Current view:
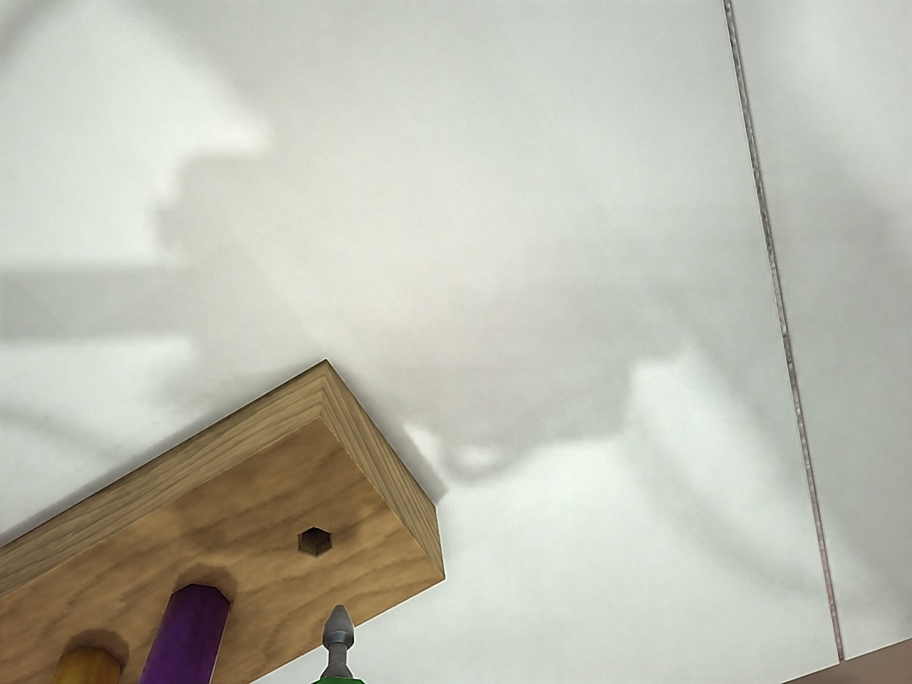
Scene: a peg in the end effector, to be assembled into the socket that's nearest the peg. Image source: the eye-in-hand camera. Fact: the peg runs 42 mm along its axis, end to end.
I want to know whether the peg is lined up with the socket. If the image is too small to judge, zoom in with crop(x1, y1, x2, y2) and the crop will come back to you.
crop(230, 324, 590, 684)
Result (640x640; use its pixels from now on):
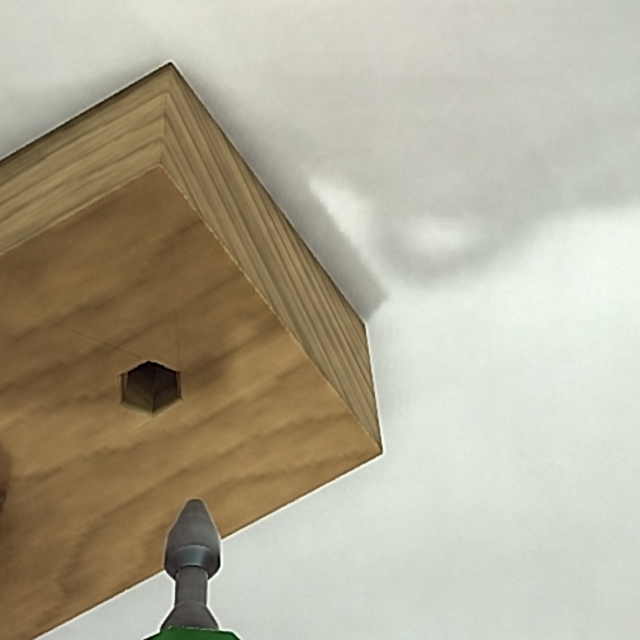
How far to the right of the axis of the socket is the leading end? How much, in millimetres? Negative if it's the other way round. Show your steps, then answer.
Leading end at (195, 503), socket at (150, 388)
Gap along the axis ≈ 26.1 mm
Pushed straight in, it lands at (202, 322)
Its miss has a component of 47.6 px to the right
Scale that way ≈ 9.69 px/mm
Offset = 47.6 / 9.69 = 4.9 mm
Answer: 4.9
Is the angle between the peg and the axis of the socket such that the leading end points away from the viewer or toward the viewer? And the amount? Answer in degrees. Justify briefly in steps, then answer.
Leading end at (195, 503)
10 mm back along its center line: (190, 604)
If it were straight, that would be at (191, 594)
The difference has a component of 10.4 px away from the viewer
At about 9.52 px/mm, that's 10.4 / 9.52 = 1.1 mm
Its back end leans asin(1.1 / 10) = 6° that way, so its leading end points toward the viewer
Answer: 6° toward
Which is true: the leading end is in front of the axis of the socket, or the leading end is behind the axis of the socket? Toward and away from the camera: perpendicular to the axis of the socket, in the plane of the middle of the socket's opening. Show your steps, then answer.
Leading end at (195, 503), socket at (150, 388)
Gap along the axis ≈ 26.1 mm
Pushed straight in, it lands at (202, 322)
Its miss has a component of 68.4 px toward the viewer
Scale that way ≈ 7.89 px/mm
Offset = 68.4 / 7.89 = 8.7 mm
Answer: in front
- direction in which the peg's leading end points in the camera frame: [-0.10, -0.50, 0.86]
